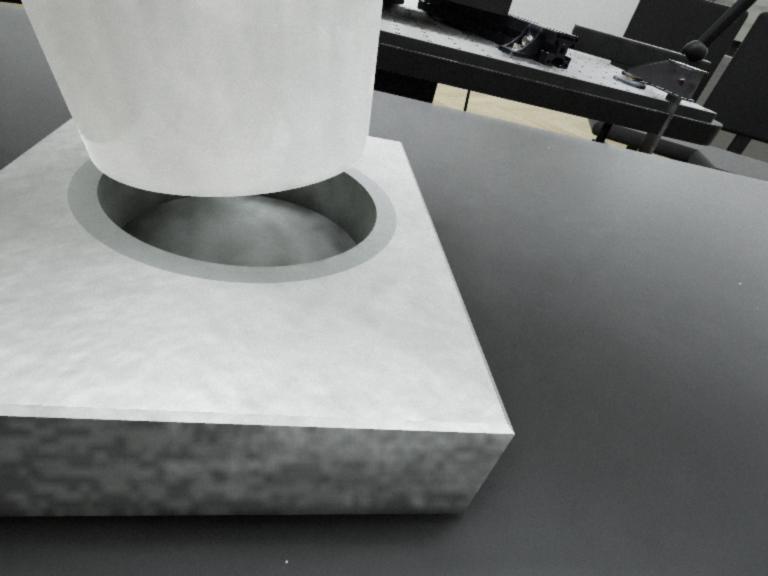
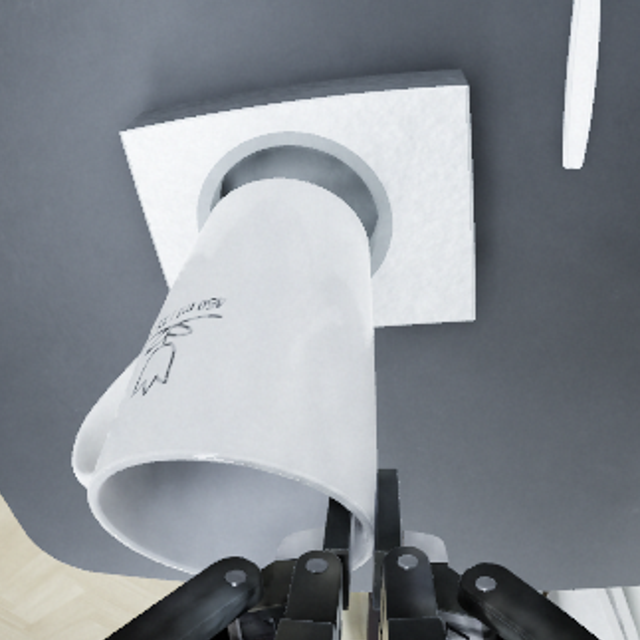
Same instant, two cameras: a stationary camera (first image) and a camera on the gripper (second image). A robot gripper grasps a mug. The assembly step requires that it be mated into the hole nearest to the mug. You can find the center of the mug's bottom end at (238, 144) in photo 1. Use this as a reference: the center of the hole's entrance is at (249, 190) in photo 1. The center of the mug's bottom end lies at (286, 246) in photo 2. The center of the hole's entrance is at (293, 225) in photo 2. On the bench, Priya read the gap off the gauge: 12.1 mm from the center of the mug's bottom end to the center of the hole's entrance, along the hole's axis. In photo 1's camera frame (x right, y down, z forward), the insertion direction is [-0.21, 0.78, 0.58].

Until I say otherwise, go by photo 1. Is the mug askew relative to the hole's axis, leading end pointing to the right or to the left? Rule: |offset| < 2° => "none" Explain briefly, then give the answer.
Leading end at (238, 144)
30 mm back along its center line: (220, 13)
If it were straight, that would be at (242, 17)
The difference has a component of 22.4 px to the left
At about 4.72 px/mm, that's 22.4 / 4.72 = 4.7 mm
Its back end leans asin(4.7 / 30) = 9° that way, so its leading end points to the right
Final answer: right
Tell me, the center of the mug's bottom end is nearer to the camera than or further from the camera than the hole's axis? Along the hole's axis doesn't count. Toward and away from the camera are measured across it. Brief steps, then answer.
Photo 1: leading end at (238, 144), hole at (249, 190)
Photo 2: leading end at (286, 246), hole at (293, 225)
Let g be the gap along the axis, d the offset away from photo 1's camera, and s the offset to the right in photo 1
s ≈ -3.2 mm
In photo 1 it looks 11.8 mm out along the axis: 0.89 g + 0.45 d + 0.01 s = 11.8
In photo 2 it looks -0.4 mm across the axis (right is positive): -0.86 d - 0.51 s = -0.4
Solving: g = 12.1 mm, d = 2.4 mm
Final answer: further
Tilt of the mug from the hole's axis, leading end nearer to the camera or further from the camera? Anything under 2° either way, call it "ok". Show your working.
If it were straight, the mug would be seen about 68° from end-on
It's seen about 72° from end-on
Its back end leans 72 - 68 = 4° further from the camera, so its leading end points nearer to the camera
Final answer: nearer
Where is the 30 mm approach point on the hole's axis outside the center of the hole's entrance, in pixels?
(254, 78)
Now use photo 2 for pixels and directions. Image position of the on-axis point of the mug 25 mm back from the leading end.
(277, 287)
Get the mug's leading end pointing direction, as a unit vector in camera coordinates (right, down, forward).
[0.04, -0.78, 0.62]
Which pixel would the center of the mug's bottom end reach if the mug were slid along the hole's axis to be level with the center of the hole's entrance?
(290, 232)
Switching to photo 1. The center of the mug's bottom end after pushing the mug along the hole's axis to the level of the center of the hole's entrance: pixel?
(237, 185)
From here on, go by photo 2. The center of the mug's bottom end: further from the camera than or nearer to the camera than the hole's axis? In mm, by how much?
4.0 mm further
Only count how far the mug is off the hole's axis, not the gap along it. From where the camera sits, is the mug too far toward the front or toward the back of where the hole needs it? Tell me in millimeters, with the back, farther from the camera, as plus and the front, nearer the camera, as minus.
+4.0 mm
